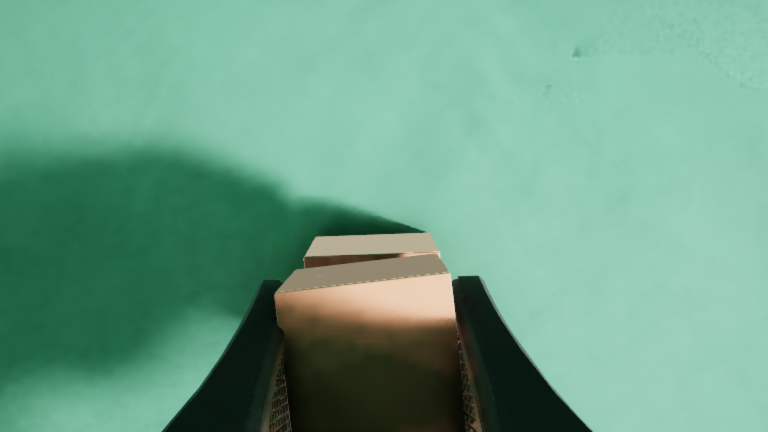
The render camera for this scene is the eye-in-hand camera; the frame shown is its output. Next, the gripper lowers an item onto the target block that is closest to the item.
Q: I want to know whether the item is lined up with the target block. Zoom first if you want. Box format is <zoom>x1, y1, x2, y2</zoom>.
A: <zoom>230, 160, 500, 430</zoom>
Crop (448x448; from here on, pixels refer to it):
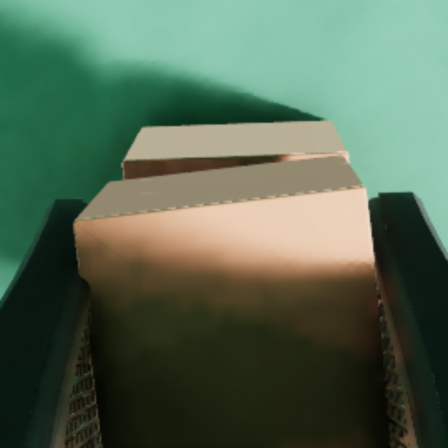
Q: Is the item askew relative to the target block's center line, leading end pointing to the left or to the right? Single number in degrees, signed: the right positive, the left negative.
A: 0.4
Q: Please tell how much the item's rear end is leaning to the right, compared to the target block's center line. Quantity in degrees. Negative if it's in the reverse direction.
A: -0.4
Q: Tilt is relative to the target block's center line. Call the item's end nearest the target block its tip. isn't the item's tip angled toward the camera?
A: no
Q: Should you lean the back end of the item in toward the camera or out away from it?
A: away
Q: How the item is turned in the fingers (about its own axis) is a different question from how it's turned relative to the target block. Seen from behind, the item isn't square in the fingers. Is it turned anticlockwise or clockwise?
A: anticlockwise
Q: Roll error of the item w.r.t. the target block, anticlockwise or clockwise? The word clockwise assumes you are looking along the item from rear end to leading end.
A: Anticlockwise
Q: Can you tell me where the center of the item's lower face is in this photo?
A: (238, 280)
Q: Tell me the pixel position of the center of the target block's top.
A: (239, 262)
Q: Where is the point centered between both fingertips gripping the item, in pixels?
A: (234, 255)
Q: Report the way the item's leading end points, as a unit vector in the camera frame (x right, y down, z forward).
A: [0.00, -0.06, 1.00]
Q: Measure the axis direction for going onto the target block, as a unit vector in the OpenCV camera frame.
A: [-0.01, -0.12, 0.99]
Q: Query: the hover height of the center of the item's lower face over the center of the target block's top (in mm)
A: 8.5 mm
